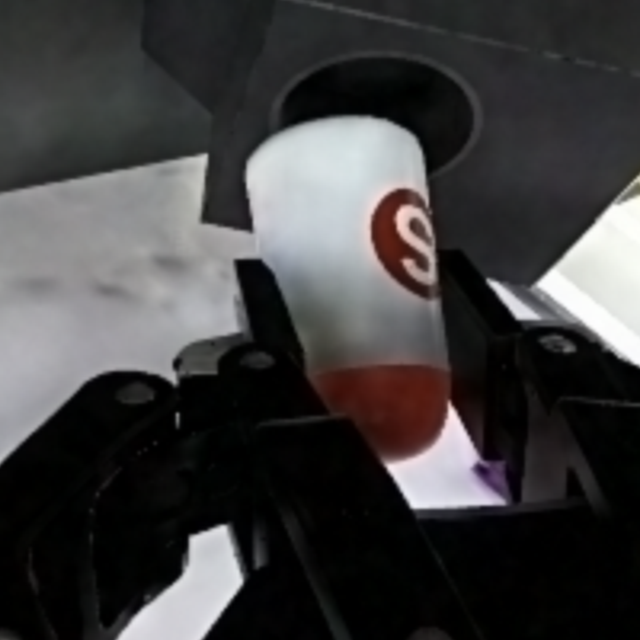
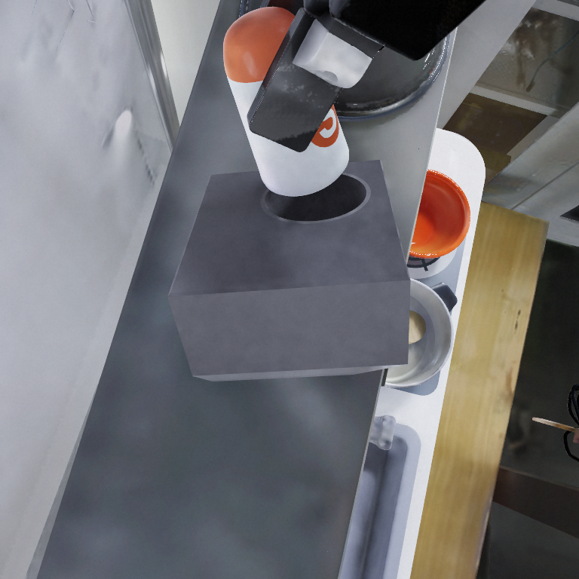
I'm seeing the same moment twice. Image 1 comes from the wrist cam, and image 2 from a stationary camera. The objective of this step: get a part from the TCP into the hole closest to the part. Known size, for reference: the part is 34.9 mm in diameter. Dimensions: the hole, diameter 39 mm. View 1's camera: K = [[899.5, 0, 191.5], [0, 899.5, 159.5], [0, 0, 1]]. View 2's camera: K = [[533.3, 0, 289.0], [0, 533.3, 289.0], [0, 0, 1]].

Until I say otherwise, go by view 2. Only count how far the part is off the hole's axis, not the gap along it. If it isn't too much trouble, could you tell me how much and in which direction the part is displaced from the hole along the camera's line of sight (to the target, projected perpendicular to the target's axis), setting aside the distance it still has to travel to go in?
8.3 mm away from the camera
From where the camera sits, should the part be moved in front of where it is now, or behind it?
in front
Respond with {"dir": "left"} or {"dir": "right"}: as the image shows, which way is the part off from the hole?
{"dir": "left"}
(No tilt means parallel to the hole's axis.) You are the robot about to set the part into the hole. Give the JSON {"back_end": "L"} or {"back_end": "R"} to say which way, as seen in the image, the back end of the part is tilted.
{"back_end": "L"}
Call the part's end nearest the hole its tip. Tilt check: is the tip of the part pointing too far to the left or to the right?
right
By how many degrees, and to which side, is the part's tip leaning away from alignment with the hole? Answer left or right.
11.0 degrees, right
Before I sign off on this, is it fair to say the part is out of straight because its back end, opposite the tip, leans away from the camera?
No
